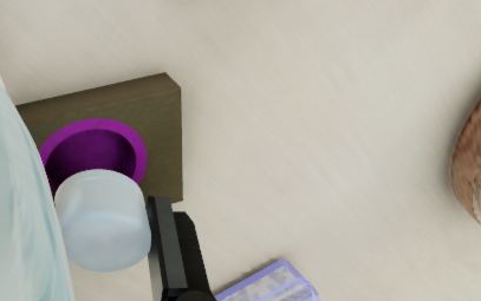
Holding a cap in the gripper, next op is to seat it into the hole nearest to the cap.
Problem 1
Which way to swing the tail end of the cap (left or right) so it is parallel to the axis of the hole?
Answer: Right

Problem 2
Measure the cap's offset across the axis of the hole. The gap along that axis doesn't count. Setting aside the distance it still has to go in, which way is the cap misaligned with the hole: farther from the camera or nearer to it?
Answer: Farther

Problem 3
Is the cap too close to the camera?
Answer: No.

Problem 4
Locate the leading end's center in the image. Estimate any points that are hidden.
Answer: [99, 201]

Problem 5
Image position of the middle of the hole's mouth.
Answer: [91, 169]

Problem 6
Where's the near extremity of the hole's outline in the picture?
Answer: [76, 131]

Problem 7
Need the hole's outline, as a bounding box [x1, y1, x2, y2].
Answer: [44, 129, 136, 205]

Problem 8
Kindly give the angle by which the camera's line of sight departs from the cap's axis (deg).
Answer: 47°

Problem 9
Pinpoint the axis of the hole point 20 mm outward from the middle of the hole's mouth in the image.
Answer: [104, 201]

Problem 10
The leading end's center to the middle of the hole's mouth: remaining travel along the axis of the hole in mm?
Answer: 12.5 mm

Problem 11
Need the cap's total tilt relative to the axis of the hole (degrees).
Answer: 16°
